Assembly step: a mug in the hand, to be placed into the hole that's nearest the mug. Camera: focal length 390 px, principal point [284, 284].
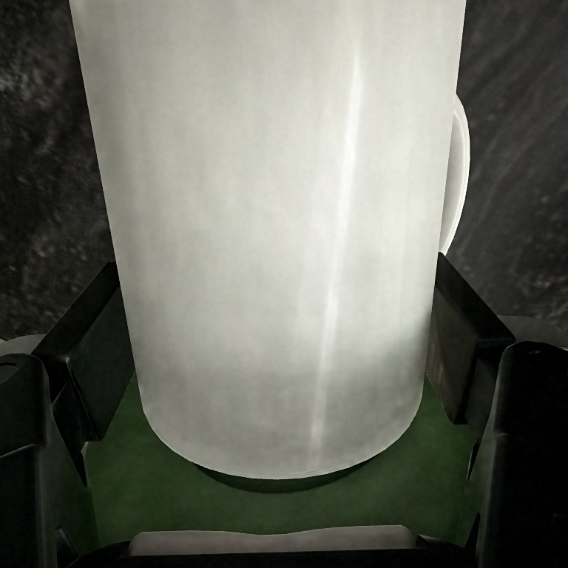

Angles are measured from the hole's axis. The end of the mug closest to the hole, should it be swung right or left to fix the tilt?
It should be swung right.
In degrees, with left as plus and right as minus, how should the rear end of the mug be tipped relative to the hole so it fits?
+11°
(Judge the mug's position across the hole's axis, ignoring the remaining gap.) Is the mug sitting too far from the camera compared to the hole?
No
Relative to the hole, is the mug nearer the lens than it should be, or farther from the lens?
Nearer
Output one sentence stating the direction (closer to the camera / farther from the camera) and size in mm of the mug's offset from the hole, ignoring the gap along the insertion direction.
The mug is 11.7 mm closer to the camera.
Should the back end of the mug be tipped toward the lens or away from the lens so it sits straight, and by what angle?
Toward the lens, 9°
